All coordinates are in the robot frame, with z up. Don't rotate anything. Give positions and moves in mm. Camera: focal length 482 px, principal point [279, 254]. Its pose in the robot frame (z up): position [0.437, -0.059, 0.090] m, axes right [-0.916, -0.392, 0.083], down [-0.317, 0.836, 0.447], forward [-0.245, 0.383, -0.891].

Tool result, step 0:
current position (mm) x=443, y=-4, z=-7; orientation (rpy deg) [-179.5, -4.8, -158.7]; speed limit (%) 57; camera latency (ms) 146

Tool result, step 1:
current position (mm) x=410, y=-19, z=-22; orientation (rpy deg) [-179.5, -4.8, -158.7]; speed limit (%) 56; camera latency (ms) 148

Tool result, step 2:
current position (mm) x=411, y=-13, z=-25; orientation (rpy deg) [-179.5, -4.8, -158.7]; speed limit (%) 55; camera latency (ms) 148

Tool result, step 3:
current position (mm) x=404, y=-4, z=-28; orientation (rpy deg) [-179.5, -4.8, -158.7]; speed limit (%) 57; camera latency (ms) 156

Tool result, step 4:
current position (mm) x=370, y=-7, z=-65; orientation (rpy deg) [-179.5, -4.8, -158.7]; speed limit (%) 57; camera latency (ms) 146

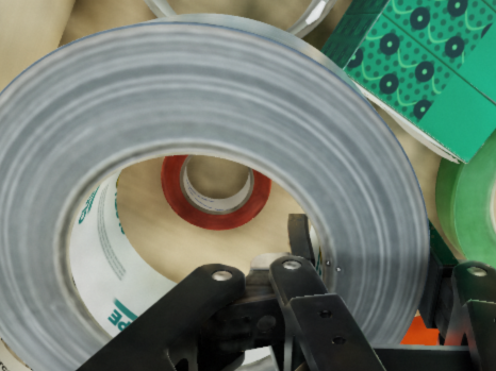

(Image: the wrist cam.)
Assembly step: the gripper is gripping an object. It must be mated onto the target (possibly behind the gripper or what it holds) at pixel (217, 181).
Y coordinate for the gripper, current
-7
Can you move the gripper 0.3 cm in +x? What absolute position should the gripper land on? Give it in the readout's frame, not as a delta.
x=373, y=-7, z=-65
